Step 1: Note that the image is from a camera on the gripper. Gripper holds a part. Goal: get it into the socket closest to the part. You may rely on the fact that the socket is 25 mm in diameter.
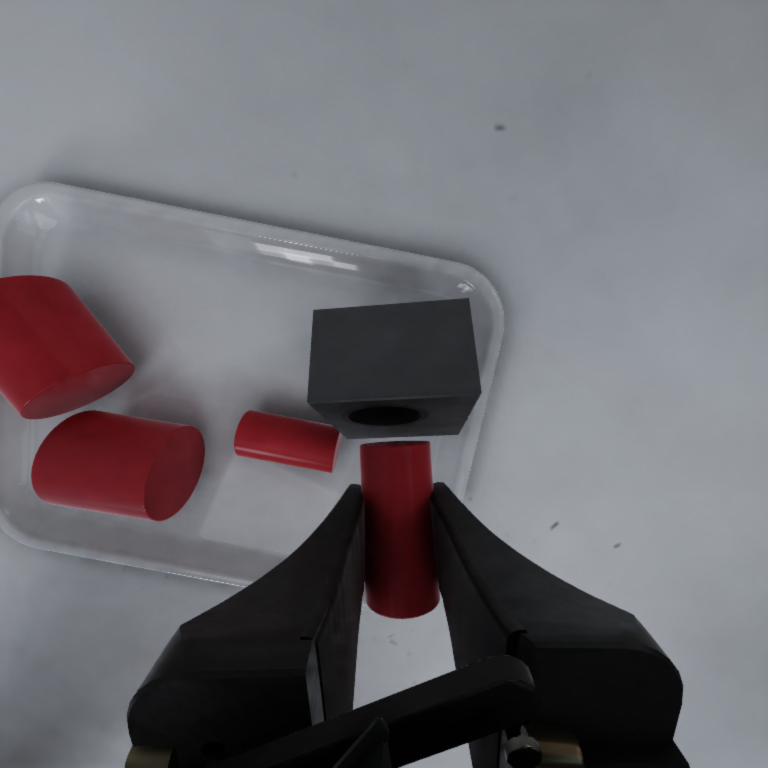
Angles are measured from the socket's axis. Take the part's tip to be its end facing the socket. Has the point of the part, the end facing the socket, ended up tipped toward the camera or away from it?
Toward the camera

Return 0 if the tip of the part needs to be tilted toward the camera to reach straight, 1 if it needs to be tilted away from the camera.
1

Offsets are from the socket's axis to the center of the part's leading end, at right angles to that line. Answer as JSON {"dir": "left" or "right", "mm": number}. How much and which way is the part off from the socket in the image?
{"dir": "right", "mm": 3.1}

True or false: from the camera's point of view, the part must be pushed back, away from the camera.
False

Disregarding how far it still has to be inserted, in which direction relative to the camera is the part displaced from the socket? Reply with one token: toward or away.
away
